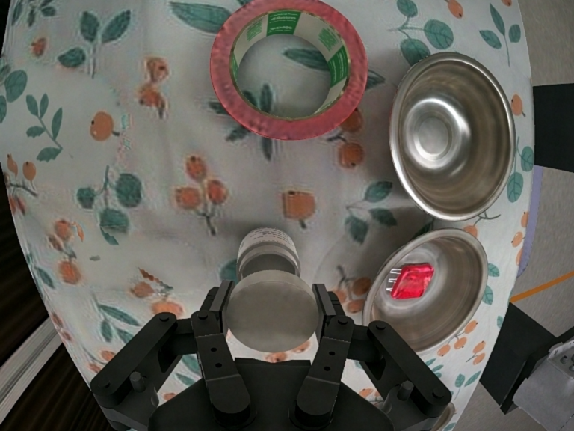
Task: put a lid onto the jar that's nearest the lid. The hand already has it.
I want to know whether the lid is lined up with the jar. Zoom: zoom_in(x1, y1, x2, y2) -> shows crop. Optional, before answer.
zoom_in(160, 210, 330, 380)
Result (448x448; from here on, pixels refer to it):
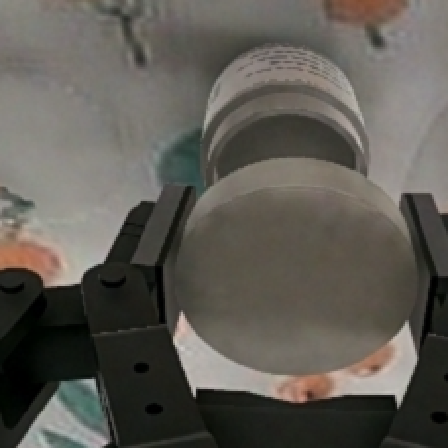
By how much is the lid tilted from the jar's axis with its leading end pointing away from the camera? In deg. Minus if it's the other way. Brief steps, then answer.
If it were straight, the lid would be seen about 34° from end-on
It's seen about 35° from end-on
Its back end leans 35 - 34 = 1° away from the camera, so its leading end points towards the camera
=> -1
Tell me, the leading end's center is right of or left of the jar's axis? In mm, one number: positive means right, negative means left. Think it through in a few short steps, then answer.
Leading end at [296, 258], jar at [287, 182]
Gap along the axis ≈ 35.5 mm
Pushed straight on, it lands at [289, 183]
Its miss has a component of 2.5 px right
Scale that way ≈ 3.79 px/mm
Offset = 2.5 / 3.79 = 0.7 mm
=> 0.7
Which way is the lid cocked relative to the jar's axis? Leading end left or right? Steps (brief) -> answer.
Leading end at [296, 258]
10 mm back along its center line: [296, 285]
If it were straight, that would be at [298, 284]
The difference has a component of 2.6 px left
At about 4.78 px/mm, that's 2.6 / 4.78 = 0.5 mm
Its back end leans asin(0.5 / 10) = 3° that way, so its leading end points right
=> right
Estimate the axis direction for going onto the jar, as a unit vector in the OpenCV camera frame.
[-0.09, -0.26, 0.96]
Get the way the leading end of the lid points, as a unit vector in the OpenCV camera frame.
[-0.04, -0.28, 0.96]
